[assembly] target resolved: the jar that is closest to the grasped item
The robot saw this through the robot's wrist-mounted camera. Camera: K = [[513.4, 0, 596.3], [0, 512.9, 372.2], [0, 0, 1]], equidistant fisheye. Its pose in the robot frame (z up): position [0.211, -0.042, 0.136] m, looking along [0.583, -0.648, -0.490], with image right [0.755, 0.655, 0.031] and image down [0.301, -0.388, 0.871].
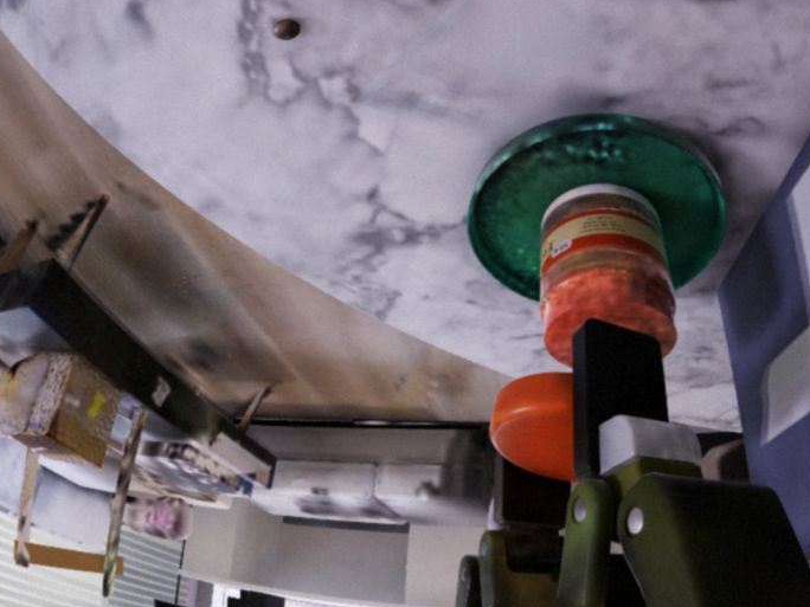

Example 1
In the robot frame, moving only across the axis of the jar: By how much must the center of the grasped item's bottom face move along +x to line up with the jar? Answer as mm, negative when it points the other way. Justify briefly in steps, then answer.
Move right ≈ 10.8 mm, along [0.75, 0.66, 0.00]
Move farther from the camera ≈ 3.4 mm, along [0.66, -0.75, 0.00]
x: 10.8 × 0.75 + 3.4 × 0.66 = 10.3 mm
Answer: +10.3

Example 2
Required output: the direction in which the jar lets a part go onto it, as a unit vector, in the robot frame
[0.00, 0.00, -1.00]

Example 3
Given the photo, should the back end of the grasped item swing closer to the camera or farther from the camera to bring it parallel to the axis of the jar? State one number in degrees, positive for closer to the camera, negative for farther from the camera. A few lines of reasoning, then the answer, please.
Leading end at (575, 417)
10 mm back along its center line: (570, 451)
If it were straight, that would be at (575, 452)
The difference has a component of 1.1 px closer to the camera
At about 1.37 px/mm, that's 1.1 / 1.37 = 0.8 mm
Its back end leans asin(0.8 / 10) = 5° that way, so its leading end points farther from the camera
Answer: -5

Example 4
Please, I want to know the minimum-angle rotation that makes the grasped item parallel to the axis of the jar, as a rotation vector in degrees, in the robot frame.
[-1, 9, 0]

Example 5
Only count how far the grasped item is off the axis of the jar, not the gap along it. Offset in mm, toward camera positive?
3.4 mm

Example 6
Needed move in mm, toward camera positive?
-3.4 mm

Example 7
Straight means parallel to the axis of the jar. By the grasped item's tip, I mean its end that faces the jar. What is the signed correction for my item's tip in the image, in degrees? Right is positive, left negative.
-7°

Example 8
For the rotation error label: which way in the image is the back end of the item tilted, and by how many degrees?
Left, 7°

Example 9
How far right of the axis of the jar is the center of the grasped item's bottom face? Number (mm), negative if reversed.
-10.8

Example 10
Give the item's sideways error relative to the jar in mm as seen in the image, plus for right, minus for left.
-10.8 mm

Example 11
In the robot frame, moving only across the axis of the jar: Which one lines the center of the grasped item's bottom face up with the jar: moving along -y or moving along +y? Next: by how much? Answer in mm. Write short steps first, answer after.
Move right ≈ 10.8 mm, along [0.75, 0.66, 0.00]
Move farther from the camera ≈ 3.4 mm, along [0.66, -0.75, 0.00]
y: 10.8 × 0.66 + 3.4 × -0.75 = 4.6 mm
Answer: 4.6 mm +y

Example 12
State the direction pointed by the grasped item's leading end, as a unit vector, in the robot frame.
[0.15, 0.02, -0.99]
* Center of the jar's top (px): (611, 341)
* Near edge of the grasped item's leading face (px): (571, 371)
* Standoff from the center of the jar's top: 25.8 mm
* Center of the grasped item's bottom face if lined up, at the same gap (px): (615, 421)
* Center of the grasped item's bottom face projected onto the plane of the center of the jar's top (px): (574, 336)
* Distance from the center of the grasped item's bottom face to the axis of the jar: 11.3 mm
